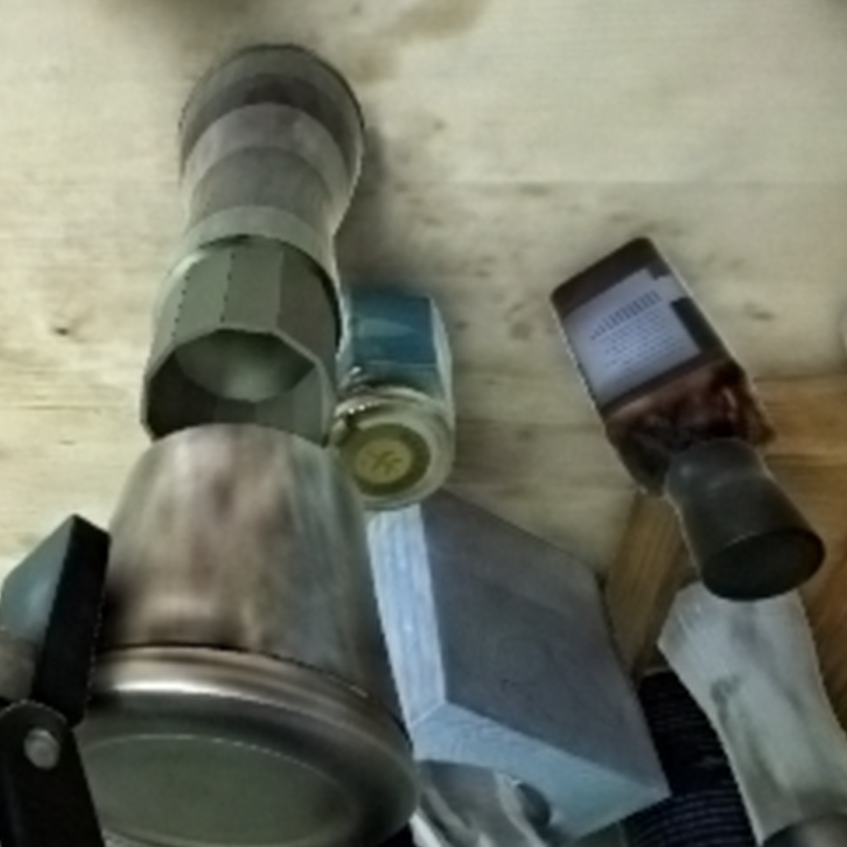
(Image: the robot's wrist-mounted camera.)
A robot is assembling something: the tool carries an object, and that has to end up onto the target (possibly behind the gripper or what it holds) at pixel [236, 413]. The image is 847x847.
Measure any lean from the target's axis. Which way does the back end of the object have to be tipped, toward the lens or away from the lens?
Toward the lens

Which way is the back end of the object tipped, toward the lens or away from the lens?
Away from the lens

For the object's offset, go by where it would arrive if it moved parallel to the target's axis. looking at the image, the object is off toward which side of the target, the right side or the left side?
the right side

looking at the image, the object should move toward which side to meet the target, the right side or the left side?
the left side

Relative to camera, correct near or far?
Near

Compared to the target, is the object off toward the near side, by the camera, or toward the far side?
Toward the far side, 7 mm.
